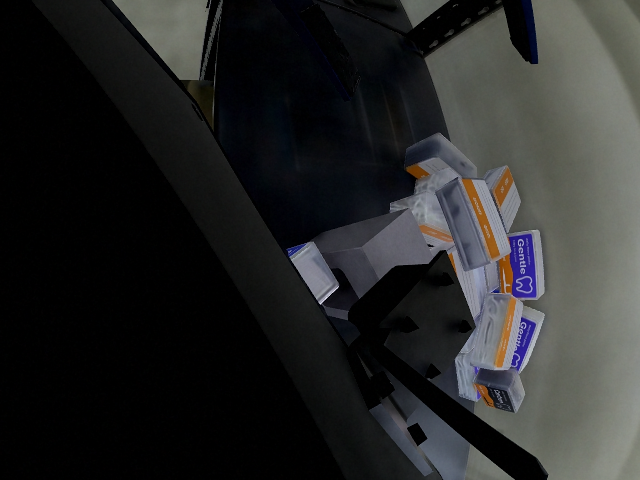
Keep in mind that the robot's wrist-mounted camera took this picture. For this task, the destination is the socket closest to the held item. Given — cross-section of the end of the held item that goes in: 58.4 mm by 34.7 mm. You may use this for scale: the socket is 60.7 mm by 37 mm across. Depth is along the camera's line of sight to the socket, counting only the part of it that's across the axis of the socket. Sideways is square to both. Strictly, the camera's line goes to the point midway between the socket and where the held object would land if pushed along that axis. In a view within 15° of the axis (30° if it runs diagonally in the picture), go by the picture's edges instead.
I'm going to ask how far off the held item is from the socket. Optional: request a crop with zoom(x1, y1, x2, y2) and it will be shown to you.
zoom(270, 160, 440, 330)
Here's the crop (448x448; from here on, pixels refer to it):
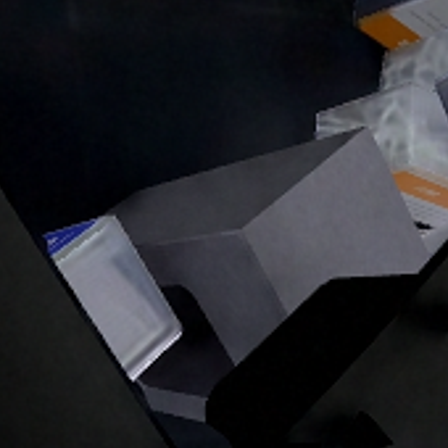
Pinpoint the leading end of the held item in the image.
(97, 278)
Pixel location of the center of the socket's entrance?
(161, 343)
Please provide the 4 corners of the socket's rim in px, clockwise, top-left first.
(81, 289), (188, 284), (259, 407), (141, 385)
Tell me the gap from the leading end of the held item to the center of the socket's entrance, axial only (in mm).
4.8
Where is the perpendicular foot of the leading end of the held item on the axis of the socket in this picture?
(148, 353)
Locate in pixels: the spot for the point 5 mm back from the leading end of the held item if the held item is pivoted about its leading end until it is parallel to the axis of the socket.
(83, 289)
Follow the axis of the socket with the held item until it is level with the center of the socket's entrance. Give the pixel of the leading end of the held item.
(110, 268)
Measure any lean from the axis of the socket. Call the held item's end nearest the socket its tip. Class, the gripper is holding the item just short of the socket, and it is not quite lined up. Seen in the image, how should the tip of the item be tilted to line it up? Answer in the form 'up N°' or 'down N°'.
down 3°
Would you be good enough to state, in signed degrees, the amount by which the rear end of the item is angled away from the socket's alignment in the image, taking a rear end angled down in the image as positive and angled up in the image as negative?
+3°
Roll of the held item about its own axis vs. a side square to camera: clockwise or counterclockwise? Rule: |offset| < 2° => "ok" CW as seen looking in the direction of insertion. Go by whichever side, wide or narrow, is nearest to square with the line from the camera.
Clockwise
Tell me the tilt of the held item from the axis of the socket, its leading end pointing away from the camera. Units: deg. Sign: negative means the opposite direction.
5
